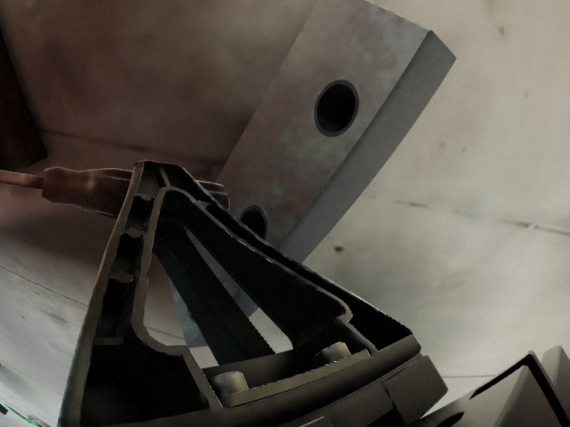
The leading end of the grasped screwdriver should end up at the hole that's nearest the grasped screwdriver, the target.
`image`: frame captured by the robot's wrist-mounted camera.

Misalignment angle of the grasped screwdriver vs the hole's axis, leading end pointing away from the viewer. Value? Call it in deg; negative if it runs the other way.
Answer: -1
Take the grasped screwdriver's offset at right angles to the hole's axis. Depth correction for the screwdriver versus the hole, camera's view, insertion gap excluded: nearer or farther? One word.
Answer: farther
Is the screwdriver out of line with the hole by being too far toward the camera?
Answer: Yes
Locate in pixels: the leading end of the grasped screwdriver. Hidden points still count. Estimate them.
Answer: (222, 206)
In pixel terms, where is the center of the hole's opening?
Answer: (251, 229)
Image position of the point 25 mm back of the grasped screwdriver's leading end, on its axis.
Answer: (147, 197)
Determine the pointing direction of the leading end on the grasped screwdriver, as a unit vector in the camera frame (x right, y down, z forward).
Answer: [0.86, 0.15, 0.48]
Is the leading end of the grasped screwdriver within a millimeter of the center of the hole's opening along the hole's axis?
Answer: no
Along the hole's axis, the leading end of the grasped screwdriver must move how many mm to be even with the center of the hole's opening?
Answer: 14.2 mm
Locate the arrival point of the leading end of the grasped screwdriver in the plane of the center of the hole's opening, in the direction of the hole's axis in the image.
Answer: (257, 210)
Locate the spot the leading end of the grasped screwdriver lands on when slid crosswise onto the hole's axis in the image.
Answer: (216, 227)
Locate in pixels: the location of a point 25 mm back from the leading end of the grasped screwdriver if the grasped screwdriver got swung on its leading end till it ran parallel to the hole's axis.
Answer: (148, 196)
